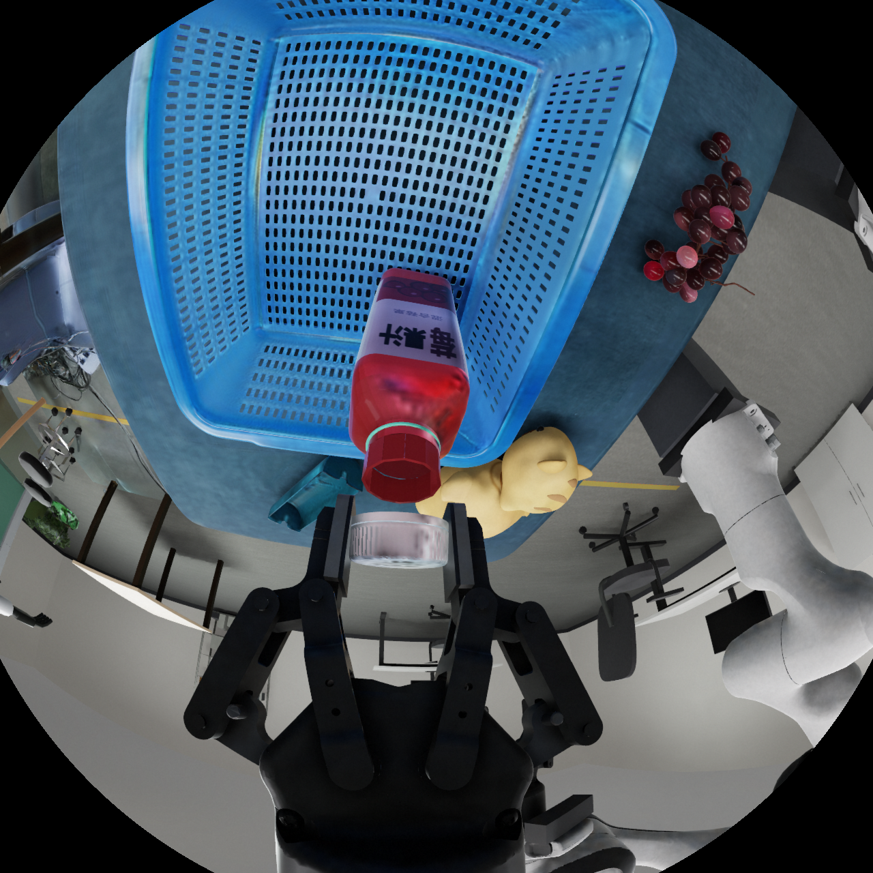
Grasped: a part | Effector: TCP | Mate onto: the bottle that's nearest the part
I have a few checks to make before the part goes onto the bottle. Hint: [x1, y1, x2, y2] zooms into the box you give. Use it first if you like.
[300, 440, 460, 600]
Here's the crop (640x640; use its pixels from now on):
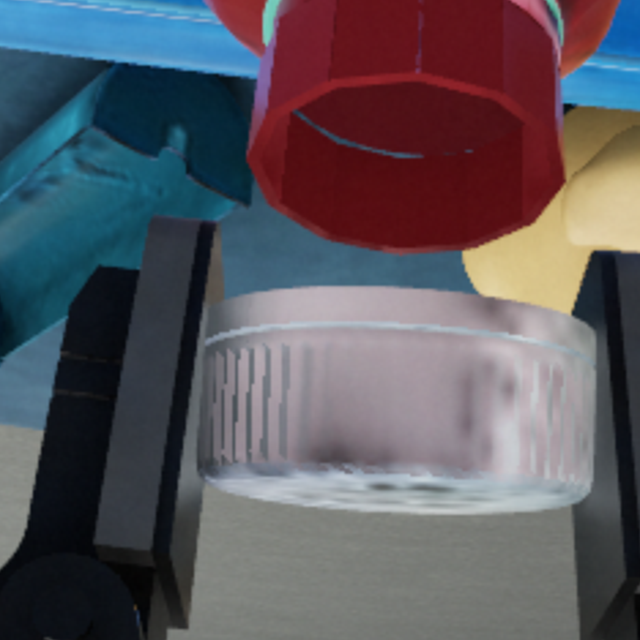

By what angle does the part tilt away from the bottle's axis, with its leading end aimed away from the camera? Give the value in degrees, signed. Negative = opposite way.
-16

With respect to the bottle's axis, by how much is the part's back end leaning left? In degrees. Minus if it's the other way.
0

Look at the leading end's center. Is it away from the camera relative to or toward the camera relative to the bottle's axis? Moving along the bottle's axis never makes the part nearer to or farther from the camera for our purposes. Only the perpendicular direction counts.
away
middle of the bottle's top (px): (406, 172)
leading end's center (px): (399, 335)
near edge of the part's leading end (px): (400, 287)
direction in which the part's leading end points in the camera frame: [0.01, -0.89, 0.46]
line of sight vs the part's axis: 78°
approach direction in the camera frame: [-0.03, -0.73, 0.68]

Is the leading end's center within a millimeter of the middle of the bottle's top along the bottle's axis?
no
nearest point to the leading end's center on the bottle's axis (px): (400, 316)
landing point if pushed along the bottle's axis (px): (405, 192)
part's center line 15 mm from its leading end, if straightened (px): (395, 469)
